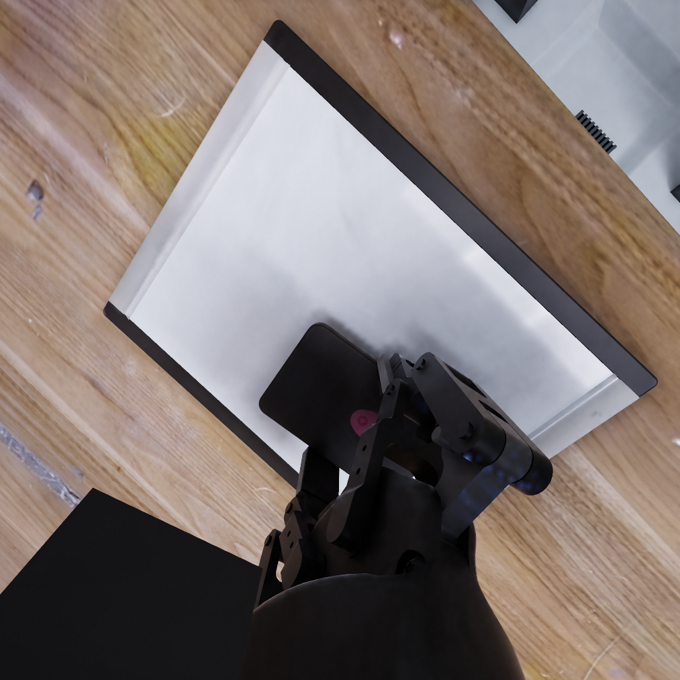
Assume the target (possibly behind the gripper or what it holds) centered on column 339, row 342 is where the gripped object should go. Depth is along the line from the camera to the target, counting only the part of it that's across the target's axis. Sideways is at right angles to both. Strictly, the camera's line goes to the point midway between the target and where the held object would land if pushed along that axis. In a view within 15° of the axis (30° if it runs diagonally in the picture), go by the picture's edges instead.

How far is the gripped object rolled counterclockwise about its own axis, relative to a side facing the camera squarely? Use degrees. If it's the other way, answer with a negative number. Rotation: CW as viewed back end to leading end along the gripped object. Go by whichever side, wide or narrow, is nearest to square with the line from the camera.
-21

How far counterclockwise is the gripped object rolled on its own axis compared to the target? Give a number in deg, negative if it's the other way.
7

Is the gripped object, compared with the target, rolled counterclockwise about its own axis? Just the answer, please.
Yes

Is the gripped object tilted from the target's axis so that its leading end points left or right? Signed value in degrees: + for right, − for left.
-2

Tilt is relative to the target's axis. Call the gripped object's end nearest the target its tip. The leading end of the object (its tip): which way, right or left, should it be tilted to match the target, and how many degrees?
Right, 2°

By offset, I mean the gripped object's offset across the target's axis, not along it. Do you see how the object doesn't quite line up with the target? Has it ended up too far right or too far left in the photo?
It's ended up too far right.

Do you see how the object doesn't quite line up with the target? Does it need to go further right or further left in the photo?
It needs to go further left.

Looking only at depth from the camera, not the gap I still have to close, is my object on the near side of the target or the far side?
It's on the far side.

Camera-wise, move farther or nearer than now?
Nearer

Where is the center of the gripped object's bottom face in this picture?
[354, 411]

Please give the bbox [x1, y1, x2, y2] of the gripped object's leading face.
[257, 316, 461, 496]

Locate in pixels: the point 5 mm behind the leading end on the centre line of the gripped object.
[353, 415]

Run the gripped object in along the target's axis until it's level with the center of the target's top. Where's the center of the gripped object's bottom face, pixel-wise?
[362, 392]

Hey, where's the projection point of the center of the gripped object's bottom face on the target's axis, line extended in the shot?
[329, 355]
